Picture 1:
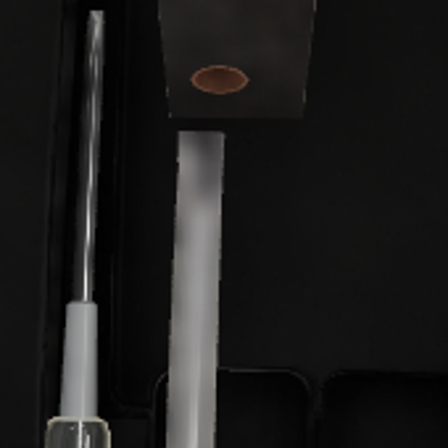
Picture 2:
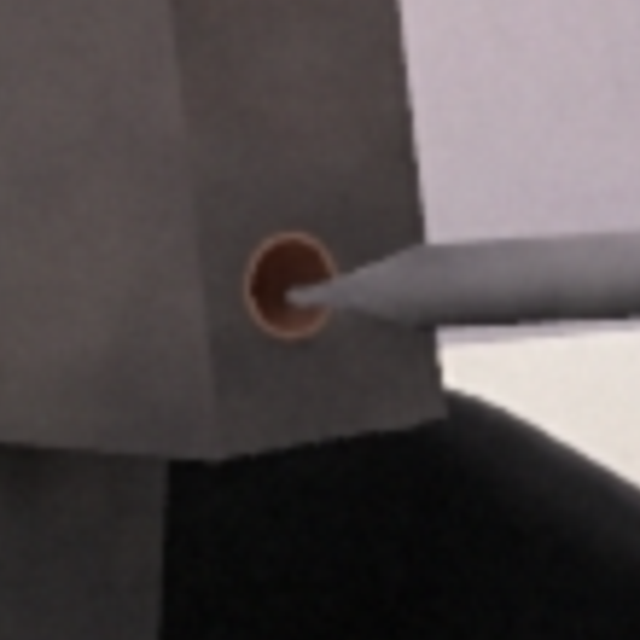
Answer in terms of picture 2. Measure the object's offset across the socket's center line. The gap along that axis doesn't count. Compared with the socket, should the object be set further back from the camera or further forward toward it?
Further back
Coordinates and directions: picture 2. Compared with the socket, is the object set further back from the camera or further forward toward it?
Further forward
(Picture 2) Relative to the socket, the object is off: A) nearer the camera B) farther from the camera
A
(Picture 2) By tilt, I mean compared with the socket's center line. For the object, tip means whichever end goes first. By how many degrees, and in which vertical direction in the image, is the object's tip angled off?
3.2° down
